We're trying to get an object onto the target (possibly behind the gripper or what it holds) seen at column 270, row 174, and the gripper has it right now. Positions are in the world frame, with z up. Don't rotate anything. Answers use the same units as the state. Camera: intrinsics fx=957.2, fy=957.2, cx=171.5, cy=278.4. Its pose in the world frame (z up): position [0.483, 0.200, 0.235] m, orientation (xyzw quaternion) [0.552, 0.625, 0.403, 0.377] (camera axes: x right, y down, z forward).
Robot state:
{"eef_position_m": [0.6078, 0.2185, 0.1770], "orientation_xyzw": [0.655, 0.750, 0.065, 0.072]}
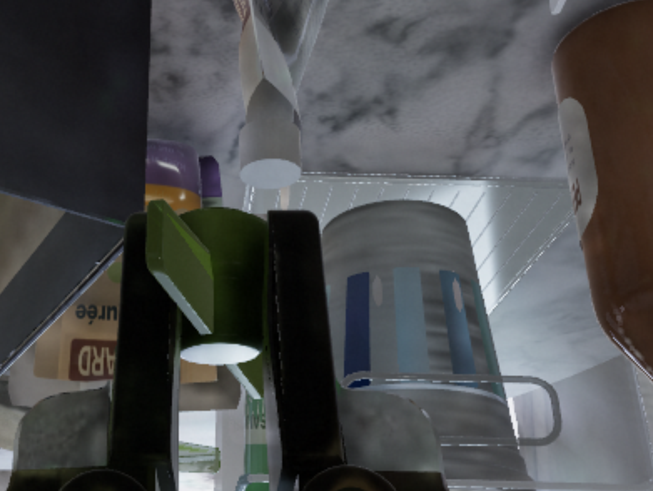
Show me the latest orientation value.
[0.655, 0.750, 0.065, 0.072]
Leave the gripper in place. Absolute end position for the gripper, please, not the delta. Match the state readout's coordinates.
[0.6078, 0.2185, 0.1770]
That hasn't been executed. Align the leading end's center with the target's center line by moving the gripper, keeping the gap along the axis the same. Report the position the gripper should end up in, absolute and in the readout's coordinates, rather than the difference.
[0.6102, 0.2277, 0.1770]
